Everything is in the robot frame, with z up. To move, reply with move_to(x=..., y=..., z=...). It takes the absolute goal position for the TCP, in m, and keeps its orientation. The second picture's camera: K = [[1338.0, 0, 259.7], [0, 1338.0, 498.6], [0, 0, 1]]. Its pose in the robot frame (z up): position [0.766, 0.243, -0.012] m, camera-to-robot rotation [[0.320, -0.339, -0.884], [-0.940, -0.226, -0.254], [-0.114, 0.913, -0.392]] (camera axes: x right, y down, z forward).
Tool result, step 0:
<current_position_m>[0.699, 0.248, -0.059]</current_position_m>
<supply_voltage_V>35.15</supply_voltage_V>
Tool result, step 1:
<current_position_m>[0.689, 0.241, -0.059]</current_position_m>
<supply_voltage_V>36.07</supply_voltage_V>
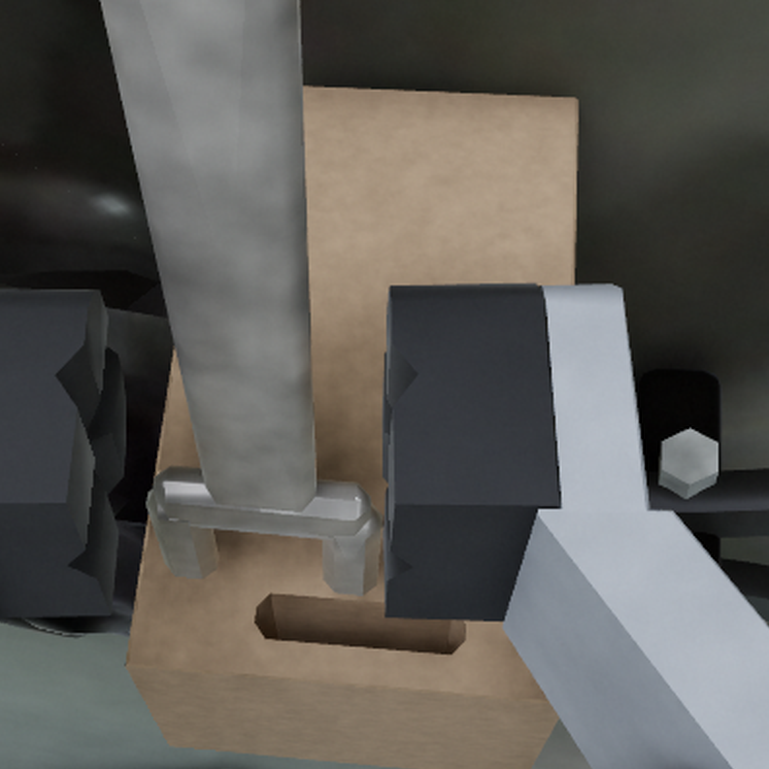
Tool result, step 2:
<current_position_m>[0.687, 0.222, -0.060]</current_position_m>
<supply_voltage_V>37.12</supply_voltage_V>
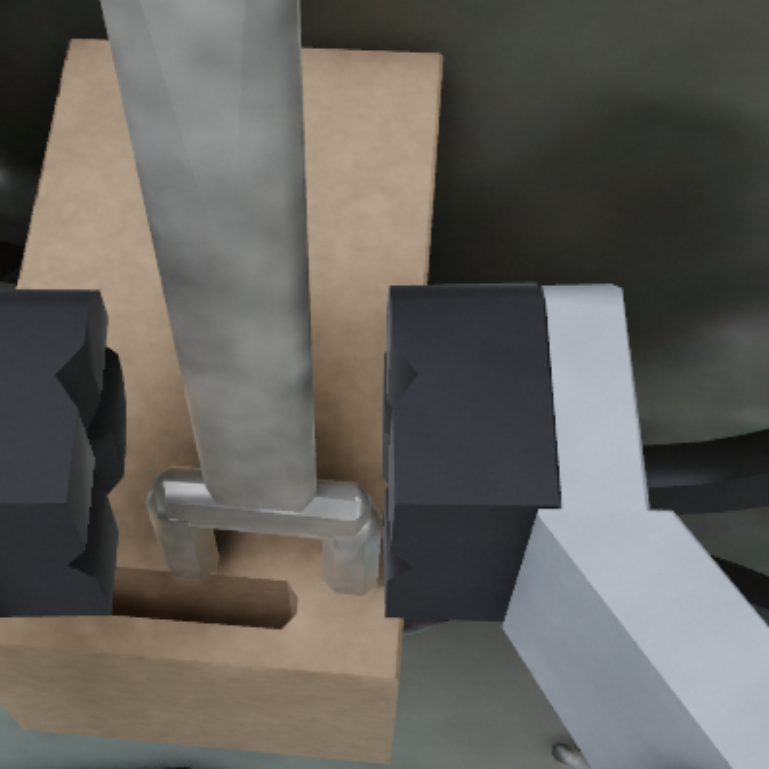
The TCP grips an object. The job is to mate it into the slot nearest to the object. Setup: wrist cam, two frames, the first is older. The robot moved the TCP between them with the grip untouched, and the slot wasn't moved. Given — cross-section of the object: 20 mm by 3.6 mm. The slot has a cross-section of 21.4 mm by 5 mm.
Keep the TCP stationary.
move_to(x=0.687, y=0.222, z=-0.060)

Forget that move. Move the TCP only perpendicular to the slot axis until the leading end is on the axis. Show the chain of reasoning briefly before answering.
Now at [0.687, 0.222, -0.060]
Move by [-0.003, 0.007, 0.002]
x: 0.687 - 0.003 = 0.684
y: 0.222 + 0.007 = 0.229
z: -0.060 + 0.002 = -0.058
=> move_to(x=0.684, y=0.229, z=-0.058)
